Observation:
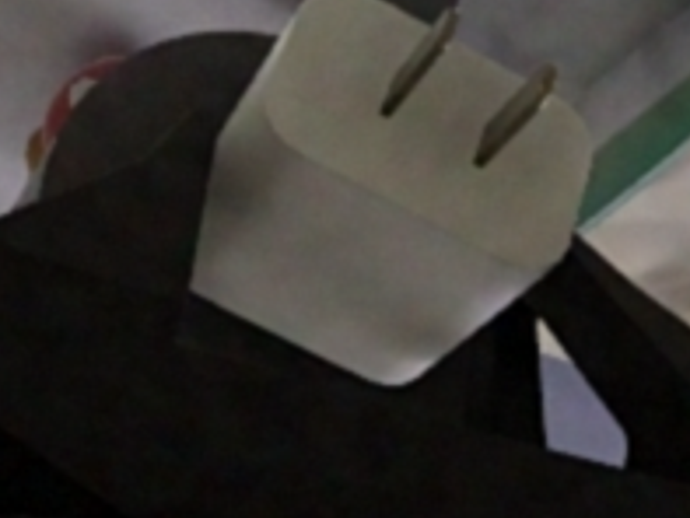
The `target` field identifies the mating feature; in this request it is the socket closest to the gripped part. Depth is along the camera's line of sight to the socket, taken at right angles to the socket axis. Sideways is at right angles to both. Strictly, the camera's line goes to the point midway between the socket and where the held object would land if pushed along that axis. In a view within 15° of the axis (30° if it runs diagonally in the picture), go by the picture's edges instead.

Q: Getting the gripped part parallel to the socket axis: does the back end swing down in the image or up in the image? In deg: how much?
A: Down, 4°
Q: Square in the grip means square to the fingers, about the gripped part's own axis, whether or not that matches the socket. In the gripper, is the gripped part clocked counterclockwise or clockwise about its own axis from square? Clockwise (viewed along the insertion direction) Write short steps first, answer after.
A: Across its leading end, its midline runs from (185,197) to (437,326)
Square in the fingers, that would run from (178,217) to (442,307)
So it's rolled about 9° clockwise
=> Clockwise
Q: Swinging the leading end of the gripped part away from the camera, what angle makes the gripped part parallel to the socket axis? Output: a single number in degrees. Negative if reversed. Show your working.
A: If it were straight, the gripped part would be seen about 34° from end-on
It's seen about 32° from end-on
Its back end leans 34 - 32 = 2° closer to the camera, so its leading end points farther from the camera
=> -2
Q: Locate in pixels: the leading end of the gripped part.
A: (313,263)
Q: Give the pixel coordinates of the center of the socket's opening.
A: (288,251)
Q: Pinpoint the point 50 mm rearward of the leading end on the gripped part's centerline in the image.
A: (466,89)
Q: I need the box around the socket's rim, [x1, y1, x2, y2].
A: [146, 126, 419, 380]
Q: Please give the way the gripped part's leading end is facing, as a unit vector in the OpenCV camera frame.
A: [-0.41, 0.47, 0.78]
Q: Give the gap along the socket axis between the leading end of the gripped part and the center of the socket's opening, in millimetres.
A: 5.9 mm
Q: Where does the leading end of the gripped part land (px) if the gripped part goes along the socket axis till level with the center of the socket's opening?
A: (295,278)
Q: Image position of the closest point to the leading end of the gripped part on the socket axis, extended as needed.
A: (305,236)
